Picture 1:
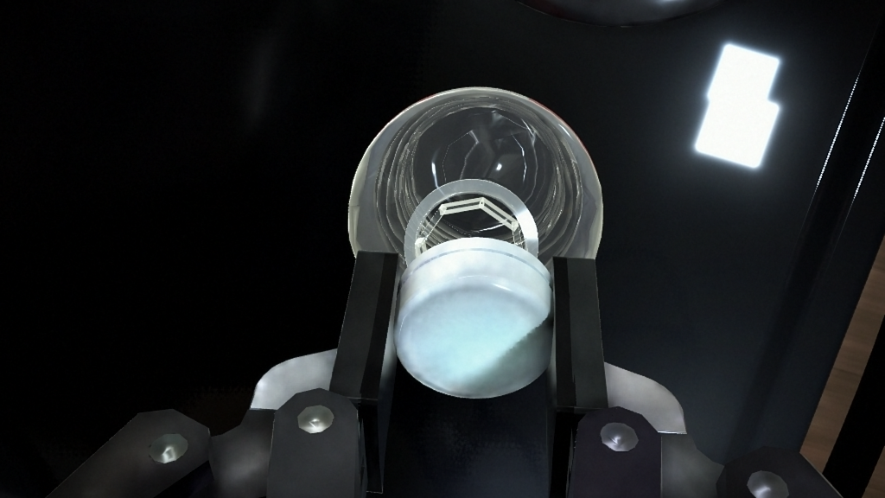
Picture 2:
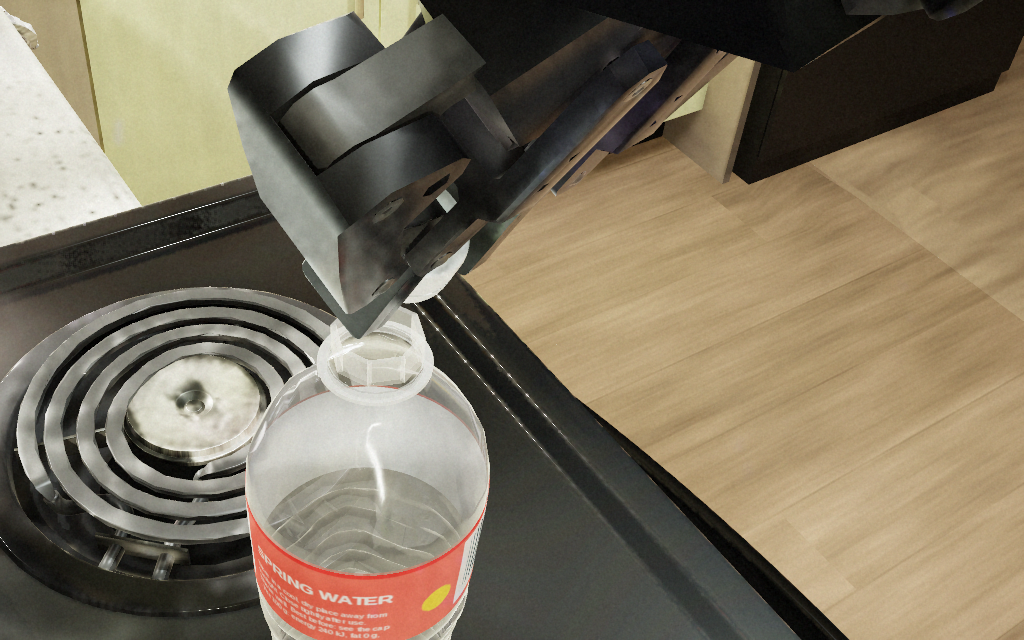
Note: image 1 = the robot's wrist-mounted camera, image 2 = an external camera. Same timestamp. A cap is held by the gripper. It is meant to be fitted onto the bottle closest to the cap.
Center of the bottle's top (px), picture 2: (378, 331)
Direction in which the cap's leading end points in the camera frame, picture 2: [-0.42, 0.44, 0.80]

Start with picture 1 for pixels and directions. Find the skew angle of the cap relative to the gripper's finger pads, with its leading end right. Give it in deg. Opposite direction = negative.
1

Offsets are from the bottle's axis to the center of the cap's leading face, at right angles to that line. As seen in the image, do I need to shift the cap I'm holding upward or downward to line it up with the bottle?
upward

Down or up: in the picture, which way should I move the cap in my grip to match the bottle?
up
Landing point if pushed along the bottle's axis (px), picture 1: (480, 270)
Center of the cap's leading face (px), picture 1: (476, 300)
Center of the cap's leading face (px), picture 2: (396, 248)

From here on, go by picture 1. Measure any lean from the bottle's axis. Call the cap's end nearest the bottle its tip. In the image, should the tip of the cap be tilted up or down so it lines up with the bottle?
down

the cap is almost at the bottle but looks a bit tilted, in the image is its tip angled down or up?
its tip is angled up.
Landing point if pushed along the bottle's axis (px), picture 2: (393, 332)
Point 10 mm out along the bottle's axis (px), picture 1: (468, 266)
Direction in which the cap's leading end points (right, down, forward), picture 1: [0.08, -0.58, 0.81]
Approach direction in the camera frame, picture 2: [-0.10, 0.73, 0.68]
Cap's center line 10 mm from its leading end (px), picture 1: (473, 337)
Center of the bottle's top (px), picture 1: (470, 256)

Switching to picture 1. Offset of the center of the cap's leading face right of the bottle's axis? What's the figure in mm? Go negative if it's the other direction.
2

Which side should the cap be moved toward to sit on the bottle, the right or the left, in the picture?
left
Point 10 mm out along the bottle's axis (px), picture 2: (379, 300)
